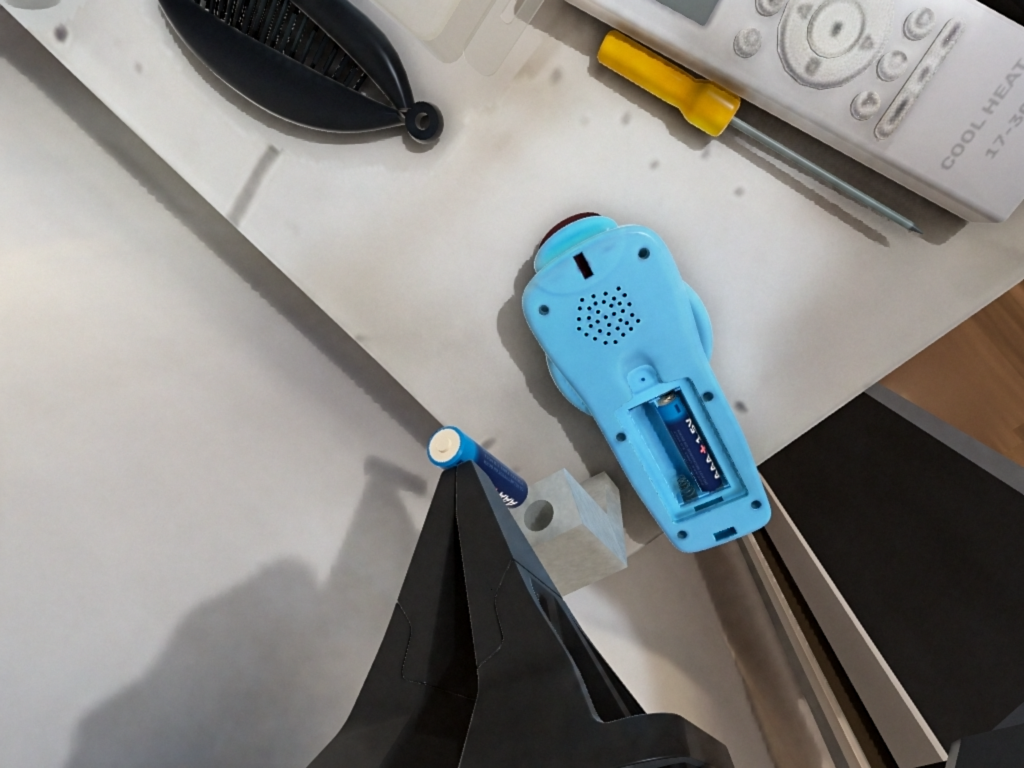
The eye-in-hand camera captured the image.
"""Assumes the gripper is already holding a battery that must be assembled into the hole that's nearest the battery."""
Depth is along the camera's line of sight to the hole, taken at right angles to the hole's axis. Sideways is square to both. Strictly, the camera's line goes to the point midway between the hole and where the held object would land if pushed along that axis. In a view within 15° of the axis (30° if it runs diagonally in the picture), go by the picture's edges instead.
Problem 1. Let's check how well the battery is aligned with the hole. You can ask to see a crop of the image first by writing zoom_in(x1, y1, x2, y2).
zoom_in(430, 420, 580, 570)
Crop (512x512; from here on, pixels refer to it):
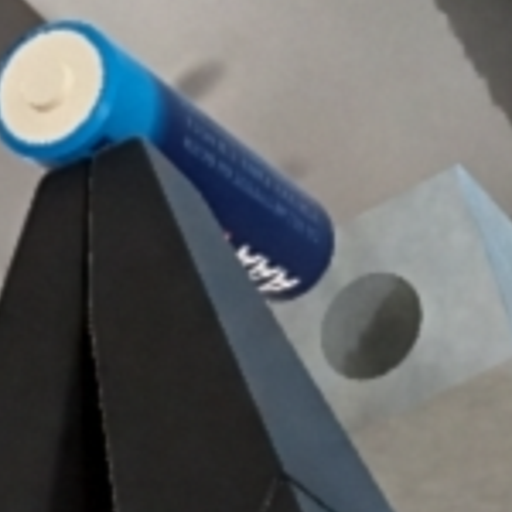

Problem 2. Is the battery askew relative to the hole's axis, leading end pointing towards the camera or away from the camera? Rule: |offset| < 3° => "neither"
away

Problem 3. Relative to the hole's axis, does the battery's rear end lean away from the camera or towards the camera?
towards

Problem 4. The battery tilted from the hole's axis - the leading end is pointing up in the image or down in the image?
up

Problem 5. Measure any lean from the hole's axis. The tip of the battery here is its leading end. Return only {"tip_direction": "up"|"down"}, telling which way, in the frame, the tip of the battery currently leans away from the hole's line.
{"tip_direction": "up"}

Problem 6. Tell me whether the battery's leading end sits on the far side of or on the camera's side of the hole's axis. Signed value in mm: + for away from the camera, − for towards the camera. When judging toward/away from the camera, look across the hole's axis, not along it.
-3.7

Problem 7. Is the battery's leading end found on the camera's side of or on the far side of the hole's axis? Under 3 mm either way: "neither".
camera's side
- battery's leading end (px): [283, 247]
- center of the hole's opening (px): [370, 325]
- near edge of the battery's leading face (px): [323, 281]
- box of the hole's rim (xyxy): [320, 272, 422, 380]
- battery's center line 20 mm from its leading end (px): [195, 186]
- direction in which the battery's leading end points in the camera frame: [0.38, 0.43, 0.81]
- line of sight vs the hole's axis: 37°
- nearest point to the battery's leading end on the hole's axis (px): [261, 229]
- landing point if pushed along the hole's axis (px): [393, 343]
